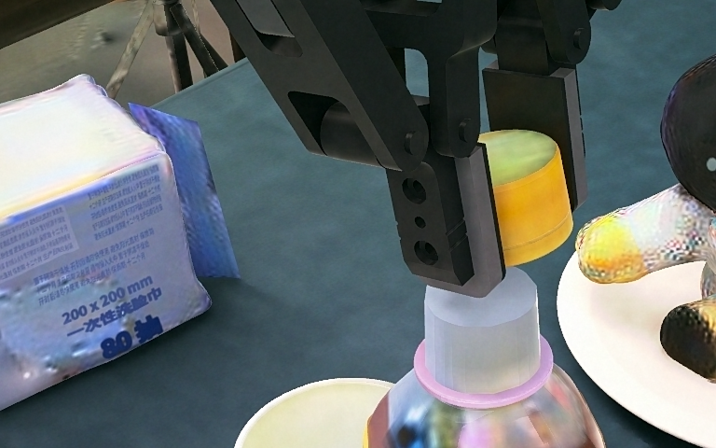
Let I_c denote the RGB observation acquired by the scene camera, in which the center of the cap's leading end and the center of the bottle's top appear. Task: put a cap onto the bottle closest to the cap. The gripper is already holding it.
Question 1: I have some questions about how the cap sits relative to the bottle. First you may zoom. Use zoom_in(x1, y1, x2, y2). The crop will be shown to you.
zoom_in(350, 90, 610, 350)
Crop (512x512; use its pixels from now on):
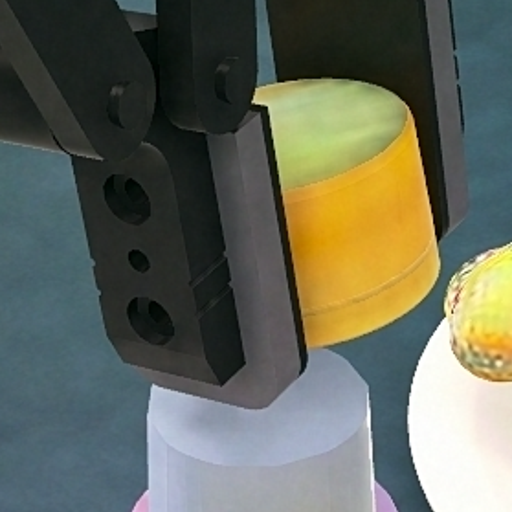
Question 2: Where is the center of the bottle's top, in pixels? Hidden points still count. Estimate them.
(258, 400)
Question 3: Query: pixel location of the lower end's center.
(309, 286)
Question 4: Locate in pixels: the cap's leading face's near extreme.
(312, 350)
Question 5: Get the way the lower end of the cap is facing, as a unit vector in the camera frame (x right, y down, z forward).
[0.23, 0.87, 0.43]
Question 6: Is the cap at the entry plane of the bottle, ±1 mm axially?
no
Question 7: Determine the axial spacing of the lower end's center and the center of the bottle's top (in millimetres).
8.9
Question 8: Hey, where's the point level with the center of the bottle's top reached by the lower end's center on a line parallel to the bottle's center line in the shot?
(312, 346)
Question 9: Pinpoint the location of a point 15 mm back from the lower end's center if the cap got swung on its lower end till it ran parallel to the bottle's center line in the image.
(304, 180)
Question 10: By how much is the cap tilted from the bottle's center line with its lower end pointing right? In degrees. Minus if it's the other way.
8.2
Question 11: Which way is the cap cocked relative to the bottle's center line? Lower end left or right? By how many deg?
8.2 deg right
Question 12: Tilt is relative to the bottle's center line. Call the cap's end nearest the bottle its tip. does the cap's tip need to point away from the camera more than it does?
yes
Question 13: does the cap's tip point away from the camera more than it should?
no
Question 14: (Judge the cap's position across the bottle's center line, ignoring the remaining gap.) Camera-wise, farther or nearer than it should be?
Farther
